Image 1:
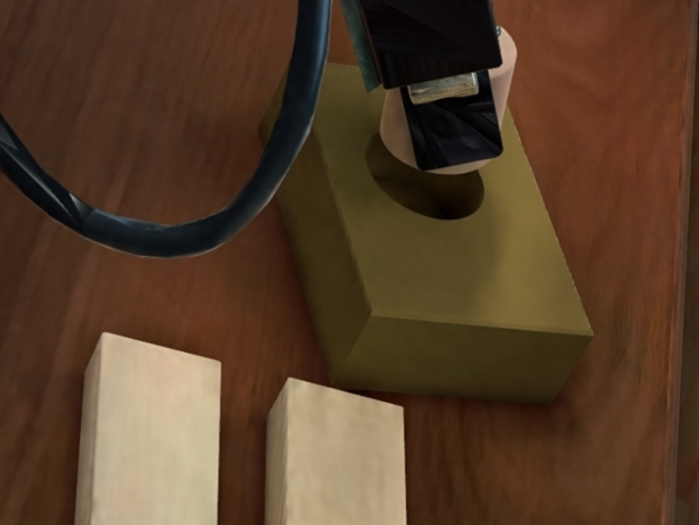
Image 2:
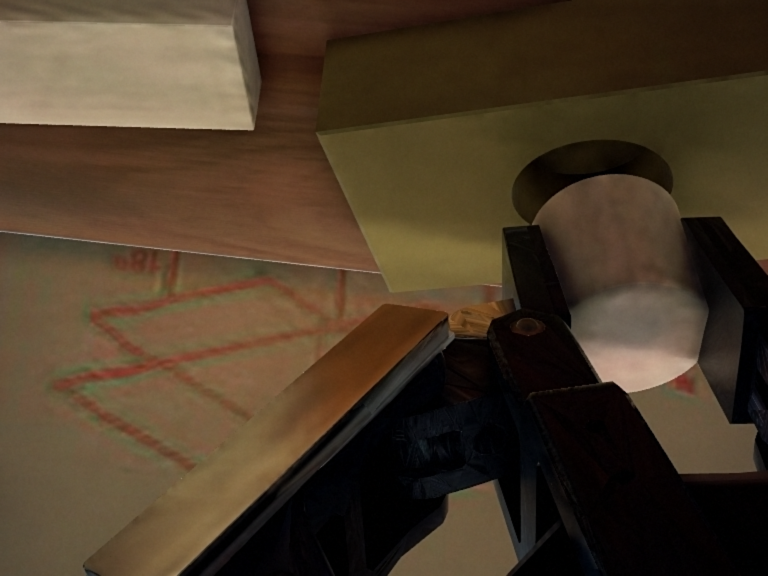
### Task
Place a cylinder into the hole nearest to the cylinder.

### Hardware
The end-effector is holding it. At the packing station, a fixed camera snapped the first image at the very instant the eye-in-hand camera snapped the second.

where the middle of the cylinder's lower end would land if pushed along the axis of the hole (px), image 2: (599, 189)
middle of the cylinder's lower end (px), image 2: (603, 231)

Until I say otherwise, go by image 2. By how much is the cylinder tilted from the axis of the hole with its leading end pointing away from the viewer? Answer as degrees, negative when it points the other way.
12
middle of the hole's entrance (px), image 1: (425, 172)

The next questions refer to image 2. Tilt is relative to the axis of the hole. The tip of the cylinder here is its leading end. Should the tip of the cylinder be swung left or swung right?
It should be swung right.
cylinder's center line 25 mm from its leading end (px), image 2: (626, 324)
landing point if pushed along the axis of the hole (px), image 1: (421, 167)
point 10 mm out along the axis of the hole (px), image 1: (440, 144)
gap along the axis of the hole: 10.4 mm
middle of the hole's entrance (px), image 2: (590, 191)
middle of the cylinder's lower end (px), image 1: (437, 138)
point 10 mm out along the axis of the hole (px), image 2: (594, 231)

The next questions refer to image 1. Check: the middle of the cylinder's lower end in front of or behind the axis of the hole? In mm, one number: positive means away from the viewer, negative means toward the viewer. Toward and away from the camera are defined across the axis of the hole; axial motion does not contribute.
1.1

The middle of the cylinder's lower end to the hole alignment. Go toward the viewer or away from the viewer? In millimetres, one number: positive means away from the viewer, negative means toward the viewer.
-1.1
